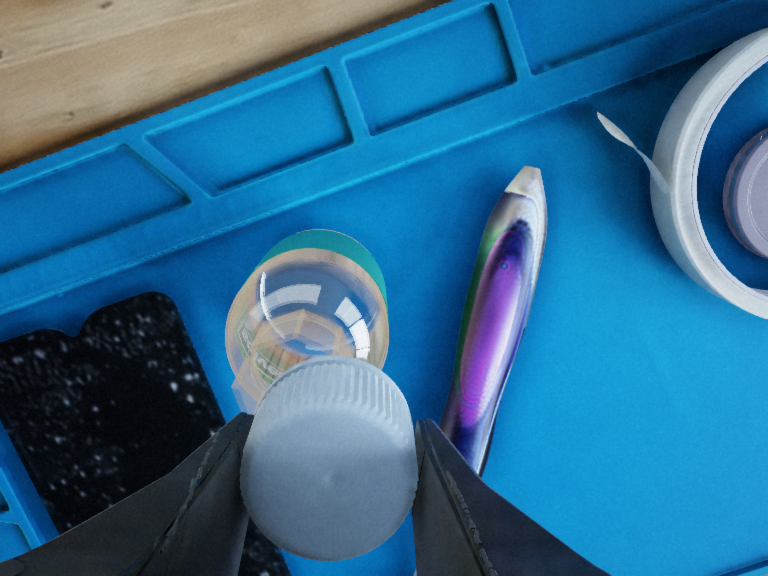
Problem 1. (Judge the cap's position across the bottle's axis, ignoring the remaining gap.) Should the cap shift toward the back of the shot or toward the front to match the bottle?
Toward the front
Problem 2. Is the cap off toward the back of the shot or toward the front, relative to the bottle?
Toward the back
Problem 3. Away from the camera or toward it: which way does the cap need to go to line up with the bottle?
toward
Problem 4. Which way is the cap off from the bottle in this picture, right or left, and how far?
Right, 10 mm
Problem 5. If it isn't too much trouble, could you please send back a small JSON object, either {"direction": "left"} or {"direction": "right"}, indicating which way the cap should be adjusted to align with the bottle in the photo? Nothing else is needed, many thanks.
{"direction": "left"}
